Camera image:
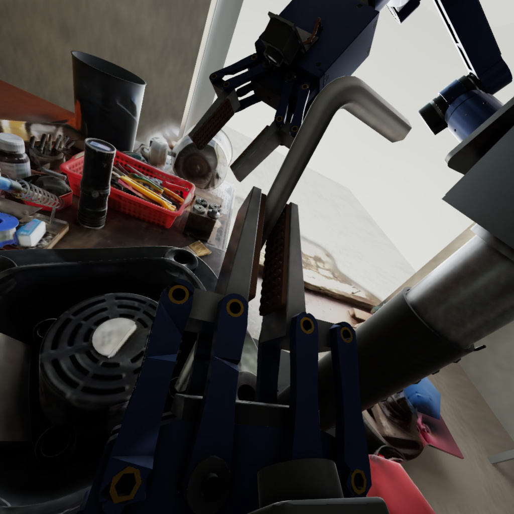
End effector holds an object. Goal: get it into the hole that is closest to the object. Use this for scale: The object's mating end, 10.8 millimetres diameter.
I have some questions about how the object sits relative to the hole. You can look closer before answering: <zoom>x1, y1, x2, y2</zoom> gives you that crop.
<zoom>140, 340, 240, 440</zoom>
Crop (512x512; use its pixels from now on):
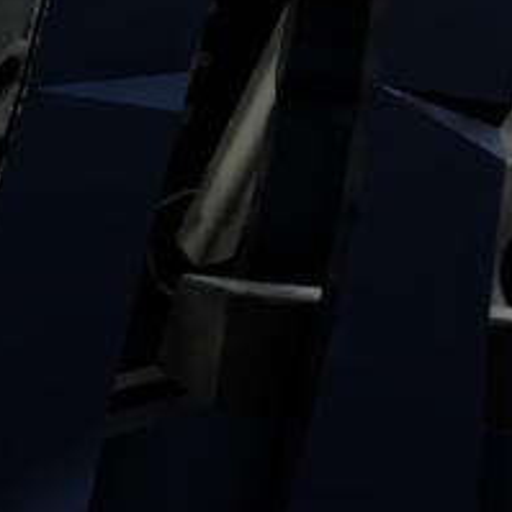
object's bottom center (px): [203, 244]
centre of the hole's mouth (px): [198, 249]
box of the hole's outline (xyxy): [150, 202, 243, 298]
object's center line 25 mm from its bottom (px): [246, 162]
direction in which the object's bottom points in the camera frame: [-0.42, 0.77, 0.48]
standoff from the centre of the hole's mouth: 2.9 mm
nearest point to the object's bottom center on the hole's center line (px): [202, 242]
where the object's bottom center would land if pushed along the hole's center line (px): [199, 251]
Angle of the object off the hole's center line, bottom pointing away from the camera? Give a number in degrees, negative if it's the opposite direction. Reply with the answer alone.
-5
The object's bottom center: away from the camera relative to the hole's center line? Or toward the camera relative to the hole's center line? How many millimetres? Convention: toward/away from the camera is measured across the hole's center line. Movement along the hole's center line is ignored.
toward, 0.2 mm
